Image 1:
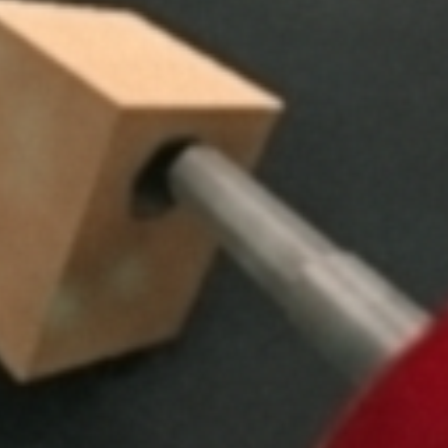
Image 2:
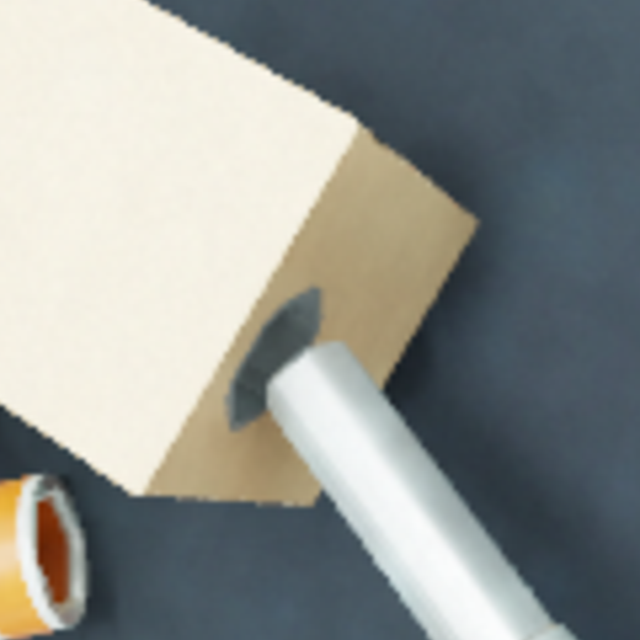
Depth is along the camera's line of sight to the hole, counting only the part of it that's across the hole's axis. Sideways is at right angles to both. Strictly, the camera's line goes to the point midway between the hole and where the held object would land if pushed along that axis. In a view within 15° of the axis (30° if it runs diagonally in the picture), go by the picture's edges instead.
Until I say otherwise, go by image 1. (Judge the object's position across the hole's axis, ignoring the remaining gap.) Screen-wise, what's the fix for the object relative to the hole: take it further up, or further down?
Take it further down on the screen.
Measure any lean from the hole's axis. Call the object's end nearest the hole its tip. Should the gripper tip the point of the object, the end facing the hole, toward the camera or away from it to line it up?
Toward the camera
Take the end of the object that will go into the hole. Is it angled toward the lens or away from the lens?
Away from the lens
